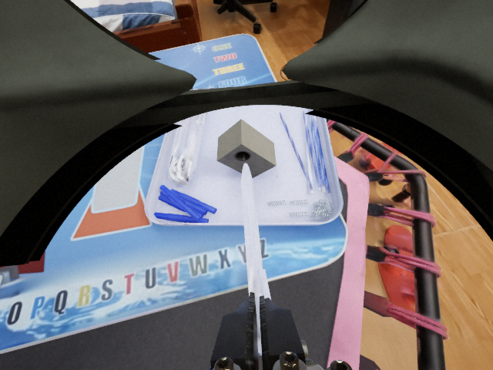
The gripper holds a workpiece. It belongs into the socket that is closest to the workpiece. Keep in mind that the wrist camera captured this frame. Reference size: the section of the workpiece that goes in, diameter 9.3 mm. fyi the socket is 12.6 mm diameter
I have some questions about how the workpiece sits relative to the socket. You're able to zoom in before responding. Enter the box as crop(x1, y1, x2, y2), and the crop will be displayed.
crop(200, 130, 300, 230)
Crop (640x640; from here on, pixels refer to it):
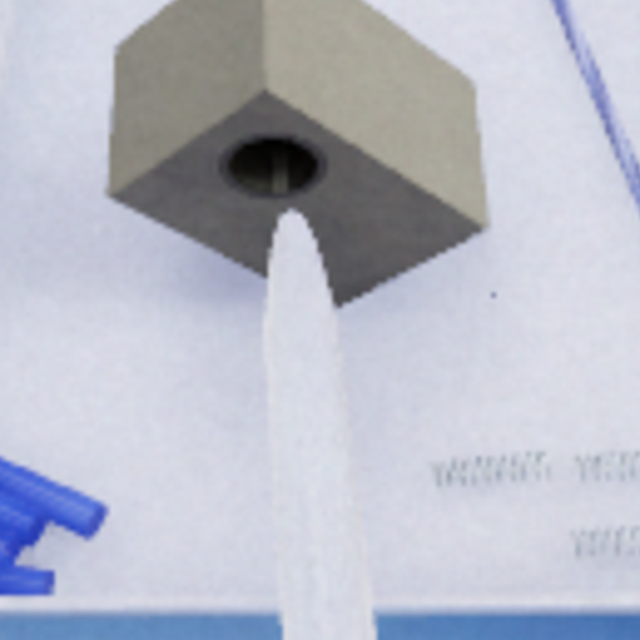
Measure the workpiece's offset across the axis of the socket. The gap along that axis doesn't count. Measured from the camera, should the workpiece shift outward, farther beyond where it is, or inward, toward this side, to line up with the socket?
Outward
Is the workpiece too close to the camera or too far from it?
Too close
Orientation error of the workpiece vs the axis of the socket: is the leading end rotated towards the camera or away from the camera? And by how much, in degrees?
6° away
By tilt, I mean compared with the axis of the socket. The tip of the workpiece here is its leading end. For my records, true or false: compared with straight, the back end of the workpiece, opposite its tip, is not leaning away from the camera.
True
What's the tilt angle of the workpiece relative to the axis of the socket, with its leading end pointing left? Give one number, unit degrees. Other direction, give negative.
3
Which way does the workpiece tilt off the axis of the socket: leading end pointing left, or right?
left
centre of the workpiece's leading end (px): [291, 219]
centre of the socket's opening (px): [273, 167]
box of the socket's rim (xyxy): [228, 139, 317, 193]
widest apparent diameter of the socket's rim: 89 px
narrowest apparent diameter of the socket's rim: 54 px
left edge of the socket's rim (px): [227, 167]
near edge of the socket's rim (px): [272, 138]
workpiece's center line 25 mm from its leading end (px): [305, 373]
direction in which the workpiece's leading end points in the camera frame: [-0.07, -0.82, 0.57]
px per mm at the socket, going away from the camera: 4.3
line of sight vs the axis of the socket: 53°
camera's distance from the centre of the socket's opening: 19.1 cm
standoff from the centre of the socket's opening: 11.9 mm
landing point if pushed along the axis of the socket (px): [290, 148]
